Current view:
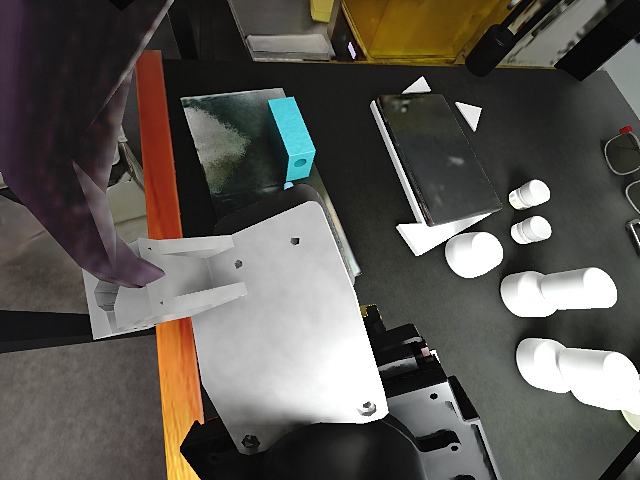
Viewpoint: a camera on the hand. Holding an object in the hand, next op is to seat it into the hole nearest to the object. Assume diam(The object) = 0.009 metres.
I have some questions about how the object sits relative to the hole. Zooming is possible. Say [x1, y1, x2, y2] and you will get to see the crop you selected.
[230, 130, 330, 230]
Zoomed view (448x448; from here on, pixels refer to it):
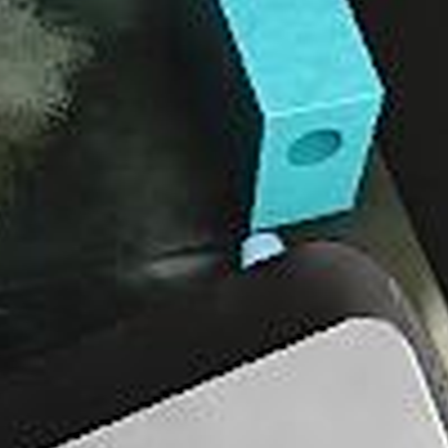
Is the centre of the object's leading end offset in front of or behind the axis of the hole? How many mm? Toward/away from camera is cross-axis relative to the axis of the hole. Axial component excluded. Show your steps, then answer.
Leading end at [258, 243], hole at [314, 147]
Gap along the axis ≈ 9.2 mm
Pushed straight in, it lands at [242, 199]
Its miss has a component of 22.8 px away from the viewer
Scale that way ≈ 2.87 px/mm
Offset = 22.8 / 2.87 = 7.9 mm
So: 7.9 mm behind
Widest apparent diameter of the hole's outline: 61 px
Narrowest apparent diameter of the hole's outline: 32 px
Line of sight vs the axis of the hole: 60°
